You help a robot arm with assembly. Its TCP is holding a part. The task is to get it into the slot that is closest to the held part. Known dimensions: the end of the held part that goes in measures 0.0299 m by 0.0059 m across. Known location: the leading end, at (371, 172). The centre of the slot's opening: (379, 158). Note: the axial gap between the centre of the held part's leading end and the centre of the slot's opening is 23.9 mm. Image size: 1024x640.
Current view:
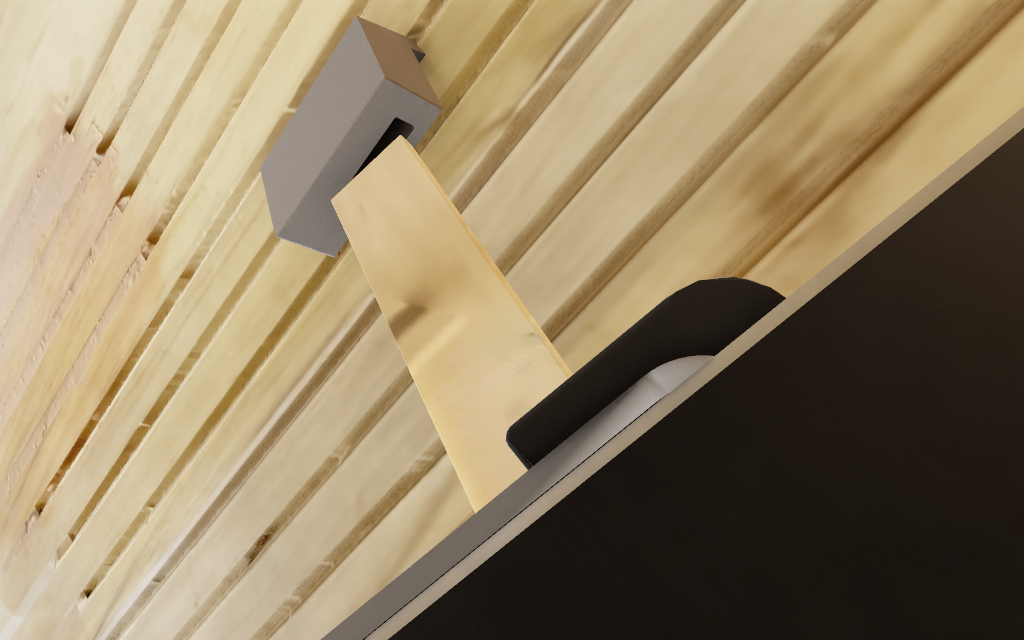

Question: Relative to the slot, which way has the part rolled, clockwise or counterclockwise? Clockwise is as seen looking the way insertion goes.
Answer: clockwise

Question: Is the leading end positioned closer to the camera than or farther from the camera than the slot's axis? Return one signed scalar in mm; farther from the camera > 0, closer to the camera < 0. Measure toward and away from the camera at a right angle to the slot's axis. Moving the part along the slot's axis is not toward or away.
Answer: -13

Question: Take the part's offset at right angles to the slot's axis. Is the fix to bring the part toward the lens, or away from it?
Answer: Away from the lens, 13 mm.

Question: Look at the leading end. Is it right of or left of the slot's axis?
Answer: left

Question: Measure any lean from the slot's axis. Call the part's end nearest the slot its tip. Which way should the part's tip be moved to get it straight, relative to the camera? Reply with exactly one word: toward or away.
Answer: toward

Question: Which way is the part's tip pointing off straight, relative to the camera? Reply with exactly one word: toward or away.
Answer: away

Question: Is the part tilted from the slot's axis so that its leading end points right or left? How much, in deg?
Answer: 5° left

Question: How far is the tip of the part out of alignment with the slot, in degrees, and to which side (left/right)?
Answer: 5 degrees, left

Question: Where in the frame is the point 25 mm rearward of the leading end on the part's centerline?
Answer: (393, 211)

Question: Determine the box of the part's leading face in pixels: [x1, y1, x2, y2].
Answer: [330, 132, 411, 211]

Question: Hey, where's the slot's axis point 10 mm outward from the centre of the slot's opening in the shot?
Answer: (386, 175)

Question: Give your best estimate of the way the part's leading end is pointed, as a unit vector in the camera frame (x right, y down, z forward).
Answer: [-0.38, -0.58, 0.72]

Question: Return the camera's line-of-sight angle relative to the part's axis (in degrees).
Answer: 29

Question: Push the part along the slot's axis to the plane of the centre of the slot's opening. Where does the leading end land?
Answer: (355, 131)

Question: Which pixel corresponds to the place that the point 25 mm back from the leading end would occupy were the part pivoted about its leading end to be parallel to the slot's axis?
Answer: (390, 222)

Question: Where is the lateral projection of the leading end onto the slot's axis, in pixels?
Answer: (396, 200)
